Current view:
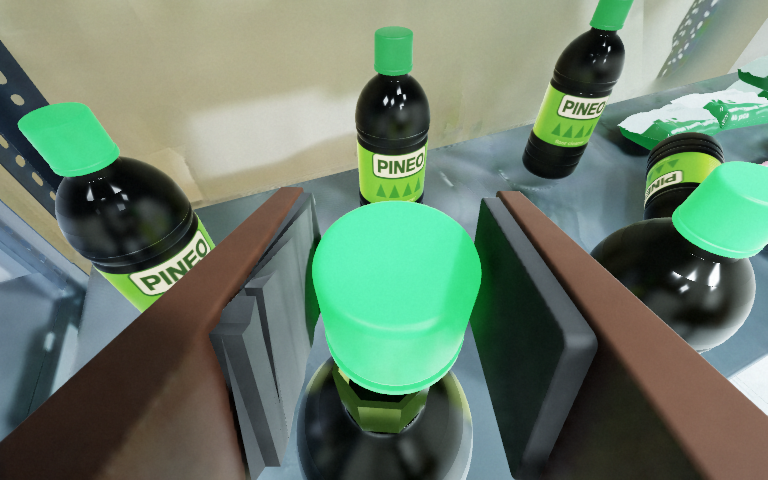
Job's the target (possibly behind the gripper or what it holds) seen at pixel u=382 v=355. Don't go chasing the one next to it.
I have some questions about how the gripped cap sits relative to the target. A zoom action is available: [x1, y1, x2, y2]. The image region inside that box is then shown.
[210, 190, 500, 480]
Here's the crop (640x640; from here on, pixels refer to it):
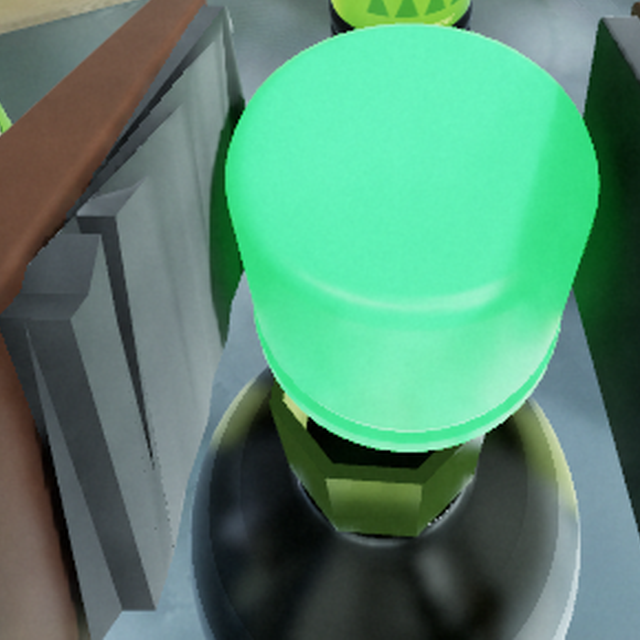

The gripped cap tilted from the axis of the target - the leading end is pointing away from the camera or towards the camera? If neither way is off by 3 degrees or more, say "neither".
neither

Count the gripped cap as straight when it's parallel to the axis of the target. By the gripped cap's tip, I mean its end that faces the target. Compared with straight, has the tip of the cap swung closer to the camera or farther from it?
farther

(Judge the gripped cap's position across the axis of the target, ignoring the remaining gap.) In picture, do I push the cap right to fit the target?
No

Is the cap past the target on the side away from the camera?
Yes

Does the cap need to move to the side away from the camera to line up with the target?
No

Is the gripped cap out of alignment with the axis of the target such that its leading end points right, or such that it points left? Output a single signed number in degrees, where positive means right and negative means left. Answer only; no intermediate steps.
0.2
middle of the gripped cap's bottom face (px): [406, 295]
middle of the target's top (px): [381, 366]
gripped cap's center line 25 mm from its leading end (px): [411, 143]
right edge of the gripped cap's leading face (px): [556, 296]
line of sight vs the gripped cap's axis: 26.5 degrees
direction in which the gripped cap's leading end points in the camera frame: [0.01, 0.65, 0.76]
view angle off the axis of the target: 23.4 degrees
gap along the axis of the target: 10.4 mm
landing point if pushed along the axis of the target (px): [404, 340]
